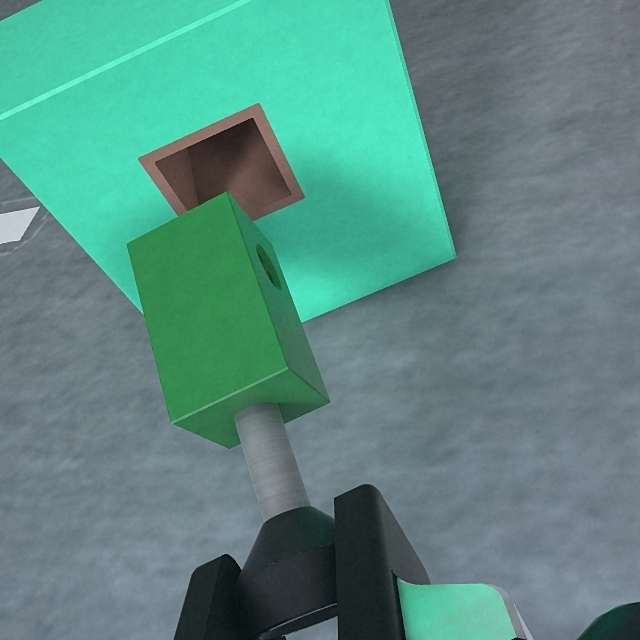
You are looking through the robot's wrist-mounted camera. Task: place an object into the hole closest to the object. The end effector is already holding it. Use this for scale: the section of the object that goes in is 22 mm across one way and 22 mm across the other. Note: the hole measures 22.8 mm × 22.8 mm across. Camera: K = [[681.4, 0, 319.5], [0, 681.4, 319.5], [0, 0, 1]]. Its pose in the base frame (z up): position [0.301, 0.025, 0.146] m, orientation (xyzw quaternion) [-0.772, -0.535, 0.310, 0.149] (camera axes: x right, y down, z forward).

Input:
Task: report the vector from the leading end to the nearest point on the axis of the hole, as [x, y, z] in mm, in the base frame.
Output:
[0.0, 7.2, -2.3]
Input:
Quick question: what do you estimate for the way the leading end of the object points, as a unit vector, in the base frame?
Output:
[-0.97, -0.02, 0.22]
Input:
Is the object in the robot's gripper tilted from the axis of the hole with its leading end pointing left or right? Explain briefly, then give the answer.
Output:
Leading end at (203, 243)
50 mm back along its center line: (276, 477)
If it were straight, that would be at (244, 459)
The difference has a component of 26.7 px right
At about 6.3 px/mm, that's 26.7 / 6.3 = 4.2 mm
Its back end leans asin(4.2 / 50) = 5° that way, so its leading end points left
Answer: left
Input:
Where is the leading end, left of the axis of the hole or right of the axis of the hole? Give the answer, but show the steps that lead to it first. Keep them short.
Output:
Leading end at (203, 243), hole at (226, 179)
Gap along the axis ≈ 19.2 mm
Pushed straight in, it lands at (192, 185)
Its miss has a component of 34.8 px left
Scale that way ≈ 4.6 px/mm
Offset = 34.8 / 4.6 = 7.6 mm
Answer: left
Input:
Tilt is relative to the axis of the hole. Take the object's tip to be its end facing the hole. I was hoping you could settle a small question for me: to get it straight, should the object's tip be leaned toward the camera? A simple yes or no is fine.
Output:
No
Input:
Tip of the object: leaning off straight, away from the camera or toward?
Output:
Toward
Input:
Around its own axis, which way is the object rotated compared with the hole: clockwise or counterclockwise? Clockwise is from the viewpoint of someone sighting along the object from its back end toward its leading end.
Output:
counterclockwise
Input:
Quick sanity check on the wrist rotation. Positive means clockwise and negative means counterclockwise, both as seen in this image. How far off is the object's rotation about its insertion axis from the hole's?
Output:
-4°
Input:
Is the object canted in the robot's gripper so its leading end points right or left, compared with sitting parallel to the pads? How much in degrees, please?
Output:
2° right
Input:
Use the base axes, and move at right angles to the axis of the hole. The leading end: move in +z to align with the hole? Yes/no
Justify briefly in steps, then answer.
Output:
Move right ≈ 7.6 mm, along [0.00, 0.96, -0.28]
Move away from the camera ≈ 0.2 mm, along [0.00, -0.28, -0.96]
z: 7.6 × -0.28 + 0.2 × -0.96 = -2.3 mm
Answer: no
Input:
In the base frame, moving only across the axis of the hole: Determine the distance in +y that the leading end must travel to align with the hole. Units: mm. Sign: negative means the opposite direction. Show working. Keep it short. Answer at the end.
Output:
Move right ≈ 7.6 mm, along [0.00, 0.96, -0.28]
Move away from the camera ≈ 0.2 mm, along [0.00, -0.28, -0.96]
y: 7.6 × 0.96 + 0.2 × -0.28 = 7.2 mm
Answer: 7.2
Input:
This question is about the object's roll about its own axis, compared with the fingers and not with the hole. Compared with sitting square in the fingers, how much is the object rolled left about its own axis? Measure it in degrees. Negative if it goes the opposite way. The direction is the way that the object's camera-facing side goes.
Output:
-1
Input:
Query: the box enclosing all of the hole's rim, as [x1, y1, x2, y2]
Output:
[153, 117, 291, 234]
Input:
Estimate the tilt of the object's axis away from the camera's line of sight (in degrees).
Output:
54
